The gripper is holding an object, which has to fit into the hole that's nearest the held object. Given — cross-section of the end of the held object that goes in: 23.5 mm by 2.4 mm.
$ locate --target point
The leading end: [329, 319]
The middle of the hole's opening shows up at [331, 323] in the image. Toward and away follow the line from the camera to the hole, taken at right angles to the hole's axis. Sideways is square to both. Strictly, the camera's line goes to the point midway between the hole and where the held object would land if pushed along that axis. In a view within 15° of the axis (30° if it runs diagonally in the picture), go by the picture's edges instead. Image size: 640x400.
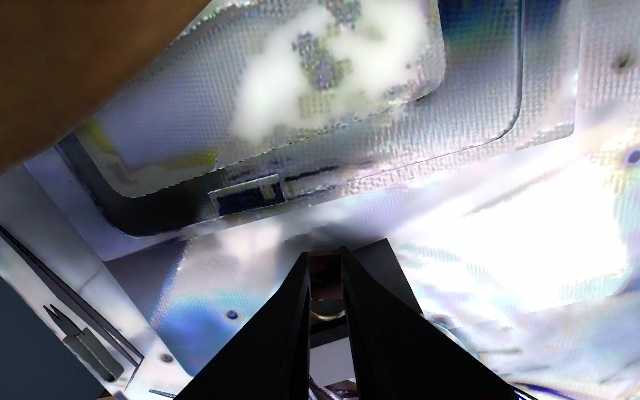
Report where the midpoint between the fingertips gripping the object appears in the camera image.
[324, 259]
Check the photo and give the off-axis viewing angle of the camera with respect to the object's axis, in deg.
35.5°
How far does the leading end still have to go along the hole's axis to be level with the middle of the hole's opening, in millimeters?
3 mm
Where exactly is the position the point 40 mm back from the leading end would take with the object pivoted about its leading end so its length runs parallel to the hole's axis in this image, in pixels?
[295, 263]
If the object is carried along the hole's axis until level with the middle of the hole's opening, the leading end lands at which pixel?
[331, 323]
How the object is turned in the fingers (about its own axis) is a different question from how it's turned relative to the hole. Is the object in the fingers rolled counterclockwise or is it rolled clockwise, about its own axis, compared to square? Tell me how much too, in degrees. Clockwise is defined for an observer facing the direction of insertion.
Counterclockwise, 0.8°
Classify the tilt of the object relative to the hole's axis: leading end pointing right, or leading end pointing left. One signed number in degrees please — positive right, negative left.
-16.4
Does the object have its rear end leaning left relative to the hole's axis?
No
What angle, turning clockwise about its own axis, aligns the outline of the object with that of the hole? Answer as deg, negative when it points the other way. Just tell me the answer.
1.3
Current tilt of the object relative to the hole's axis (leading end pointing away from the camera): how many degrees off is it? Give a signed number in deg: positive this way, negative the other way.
15.3
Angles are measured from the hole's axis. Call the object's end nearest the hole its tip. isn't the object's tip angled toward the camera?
no
